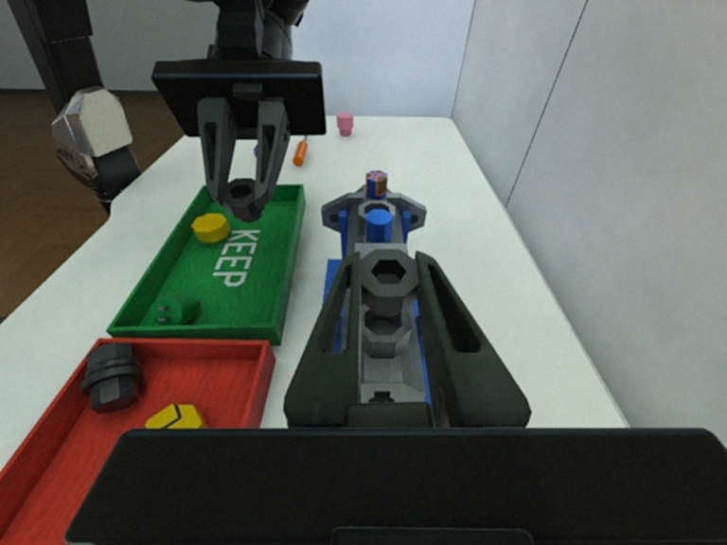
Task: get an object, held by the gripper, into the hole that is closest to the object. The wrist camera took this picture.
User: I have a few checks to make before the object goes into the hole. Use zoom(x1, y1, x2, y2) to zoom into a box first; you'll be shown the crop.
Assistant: zoom(310, 220, 440, 350)
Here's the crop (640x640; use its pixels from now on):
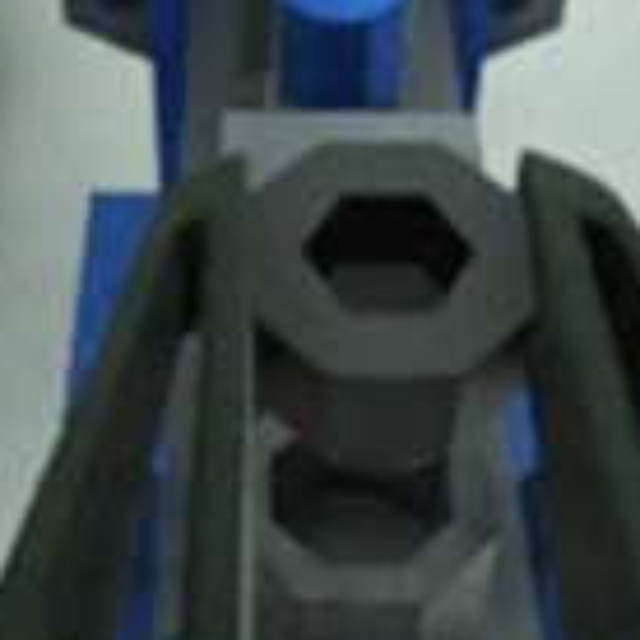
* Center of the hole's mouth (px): [360, 487]
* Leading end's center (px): [373, 397]
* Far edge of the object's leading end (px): [380, 324]
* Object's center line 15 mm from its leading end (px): [383, 296]
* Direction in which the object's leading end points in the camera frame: [0.00, 0.64, 0.77]
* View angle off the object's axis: 34°
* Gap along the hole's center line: 0.014 m
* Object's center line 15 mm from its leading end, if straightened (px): [384, 283]
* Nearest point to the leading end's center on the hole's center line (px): [368, 399]
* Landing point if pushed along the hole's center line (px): [364, 486]
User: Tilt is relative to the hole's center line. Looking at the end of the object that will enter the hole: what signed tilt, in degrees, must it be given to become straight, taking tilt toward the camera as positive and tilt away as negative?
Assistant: 5°
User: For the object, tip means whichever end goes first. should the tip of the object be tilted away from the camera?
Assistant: no
